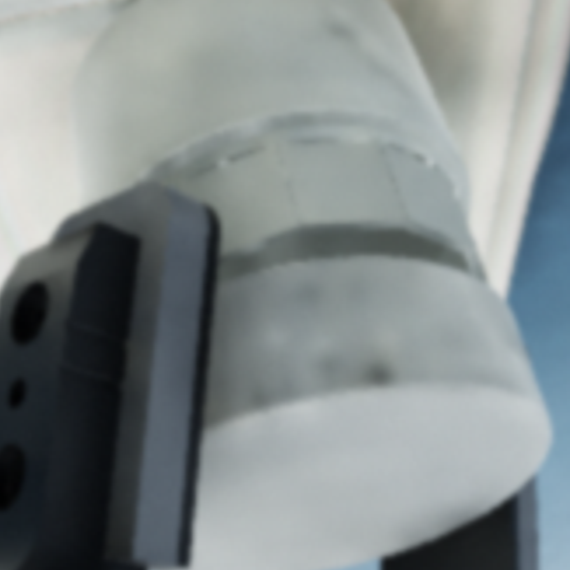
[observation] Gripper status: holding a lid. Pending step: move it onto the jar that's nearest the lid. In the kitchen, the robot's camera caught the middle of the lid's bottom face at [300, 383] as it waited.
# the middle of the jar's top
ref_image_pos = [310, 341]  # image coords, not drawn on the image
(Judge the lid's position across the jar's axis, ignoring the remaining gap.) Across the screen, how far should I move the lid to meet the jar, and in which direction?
2.5 mm to the right
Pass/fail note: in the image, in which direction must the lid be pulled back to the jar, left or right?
Right
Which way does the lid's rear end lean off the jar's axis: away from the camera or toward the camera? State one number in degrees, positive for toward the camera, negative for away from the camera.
-1
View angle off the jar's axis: 60°
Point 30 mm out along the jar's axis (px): [372, 566]
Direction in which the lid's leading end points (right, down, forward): [-0.18, -0.80, 0.57]
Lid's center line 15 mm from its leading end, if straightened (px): [330, 495]
